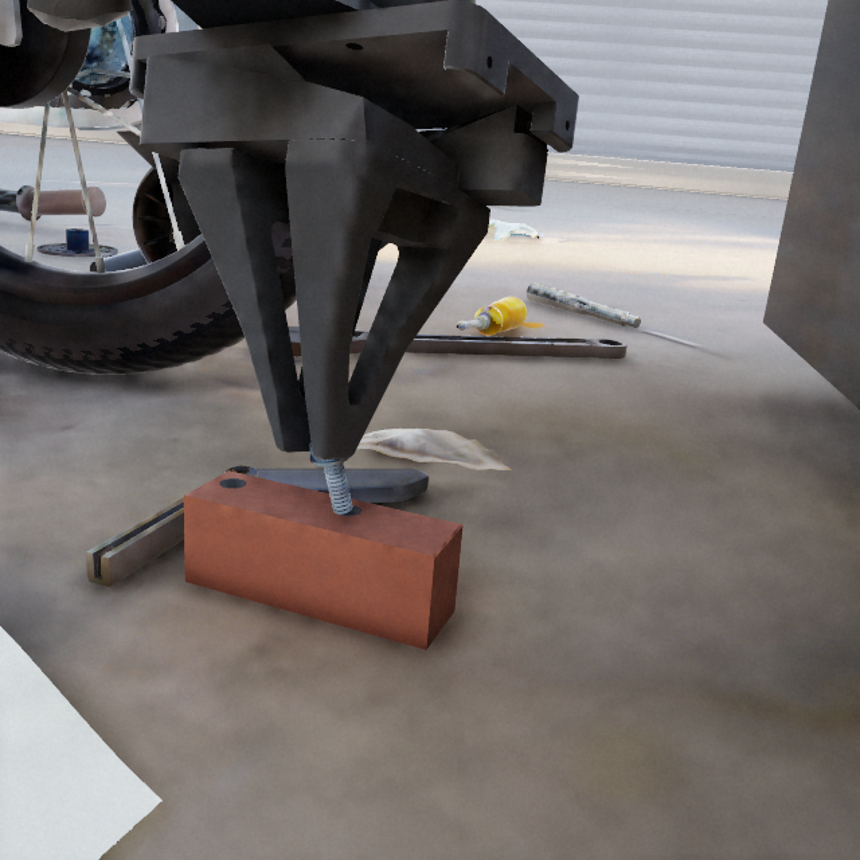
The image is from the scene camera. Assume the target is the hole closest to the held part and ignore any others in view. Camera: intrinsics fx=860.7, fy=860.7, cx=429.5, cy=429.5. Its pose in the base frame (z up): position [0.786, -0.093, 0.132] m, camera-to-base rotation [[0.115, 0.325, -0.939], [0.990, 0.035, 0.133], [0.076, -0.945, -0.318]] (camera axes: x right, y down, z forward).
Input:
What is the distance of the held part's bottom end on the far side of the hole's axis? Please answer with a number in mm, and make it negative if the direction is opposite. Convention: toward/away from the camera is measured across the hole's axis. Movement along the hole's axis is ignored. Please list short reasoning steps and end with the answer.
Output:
Lower end at (343, 508), hole at (347, 510)
Gap along the axis ≈ 2.1 mm
Pushed straight in, it lands at (342, 515)
Its miss has a component of 5.5 px to the near side
Scale that way ≈ 1.43 px/mm
Offset = 5.5 / 1.43 = 3.8 mm
Answer: -3.8

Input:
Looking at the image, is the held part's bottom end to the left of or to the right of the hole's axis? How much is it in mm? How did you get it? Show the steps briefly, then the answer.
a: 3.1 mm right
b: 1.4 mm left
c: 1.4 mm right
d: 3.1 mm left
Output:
Lower end at (343, 508), hole at (347, 510)
Gap along the axis ≈ 2.1 mm
Pushed straight in, it lands at (342, 515)
Its miss has a component of 4.8 px left
Scale that way ≈ 3.47 px/mm
Offset = 4.8 / 3.47 = 1.4 mm
Answer: b

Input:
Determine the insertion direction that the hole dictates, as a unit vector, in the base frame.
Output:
[0.00, 0.00, -1.00]

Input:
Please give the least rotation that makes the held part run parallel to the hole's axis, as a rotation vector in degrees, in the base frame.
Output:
[-13, -5, 0]

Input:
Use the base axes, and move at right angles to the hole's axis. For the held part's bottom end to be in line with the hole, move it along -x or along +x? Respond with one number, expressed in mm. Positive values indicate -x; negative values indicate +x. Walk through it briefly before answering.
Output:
Move right ≈ 1.4 mm, along [0.04, 1.00, 0.00]
Move to the far side ≈ 3.8 mm, along [-1.00, 0.04, 0.00]
x: 1.4 × 0.04 + 3.8 × -1.0 = -3.7 mm
Answer: 3.7

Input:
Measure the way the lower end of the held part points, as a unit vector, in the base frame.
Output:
[-0.09, 0.23, -0.97]

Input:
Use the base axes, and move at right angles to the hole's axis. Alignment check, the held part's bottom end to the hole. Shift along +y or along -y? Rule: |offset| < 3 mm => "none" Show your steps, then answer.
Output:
Move right ≈ 1.4 mm, along [0.04, 1.00, 0.00]
Move to the far side ≈ 3.8 mm, along [-1.00, 0.04, 0.00]
y: 1.4 × 1.0 + 3.8 × 0.04 = 1.6 mm
Answer: none

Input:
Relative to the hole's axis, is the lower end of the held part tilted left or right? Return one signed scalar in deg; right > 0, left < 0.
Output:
13

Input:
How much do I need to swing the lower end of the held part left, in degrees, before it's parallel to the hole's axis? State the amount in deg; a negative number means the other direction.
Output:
13
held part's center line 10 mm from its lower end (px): (336, 478)
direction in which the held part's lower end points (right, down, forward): [0.14, 0.89, 0.42]
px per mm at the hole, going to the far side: 1.4
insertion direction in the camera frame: [-0.08, 0.95, 0.32]
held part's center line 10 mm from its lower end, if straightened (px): (344, 476)
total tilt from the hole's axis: 14 degrees
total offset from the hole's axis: 4.1 mm
